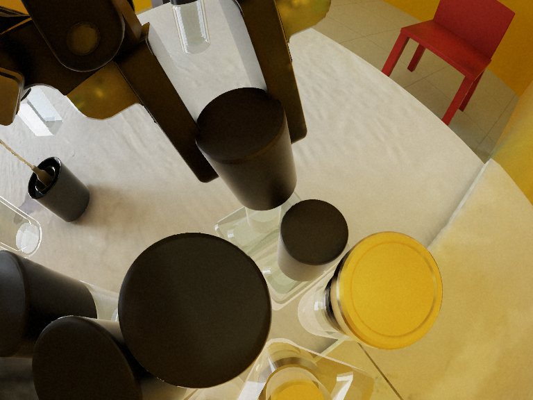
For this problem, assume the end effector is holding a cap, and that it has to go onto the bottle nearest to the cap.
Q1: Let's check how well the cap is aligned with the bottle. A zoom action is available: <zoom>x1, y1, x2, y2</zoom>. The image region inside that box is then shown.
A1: <zoom>190, 60, 390, 260</zoom>
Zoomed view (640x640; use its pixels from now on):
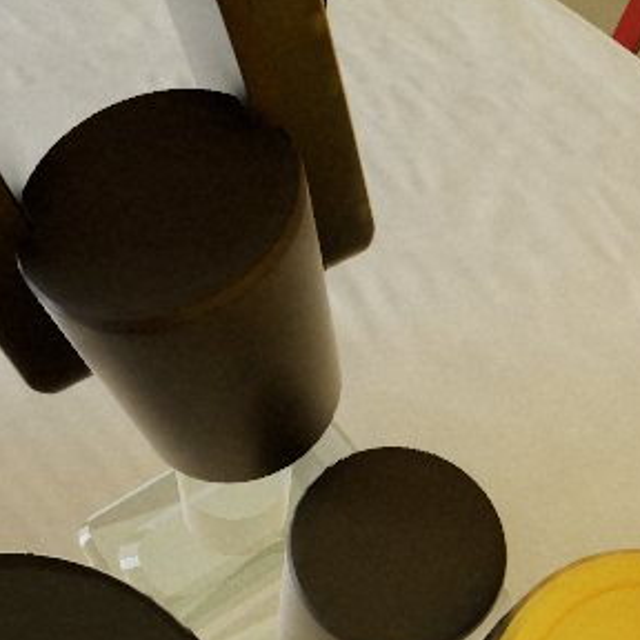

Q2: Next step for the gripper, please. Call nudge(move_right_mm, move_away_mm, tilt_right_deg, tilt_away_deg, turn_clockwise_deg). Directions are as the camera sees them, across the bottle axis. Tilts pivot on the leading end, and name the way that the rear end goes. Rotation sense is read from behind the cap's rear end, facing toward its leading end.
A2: nudge(-0.4, -0.1, 10, 5, 0)
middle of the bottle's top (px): (233, 465)
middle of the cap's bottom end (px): (235, 382)
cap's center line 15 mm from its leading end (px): (196, 294)
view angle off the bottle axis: 25.7 deg
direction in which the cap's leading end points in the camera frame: [0.18, 0.37, 0.91]
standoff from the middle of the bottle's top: 17.1 mm
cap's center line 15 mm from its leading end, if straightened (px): (232, 278)
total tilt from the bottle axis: 11.4 deg
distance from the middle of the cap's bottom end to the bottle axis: 0.4 mm
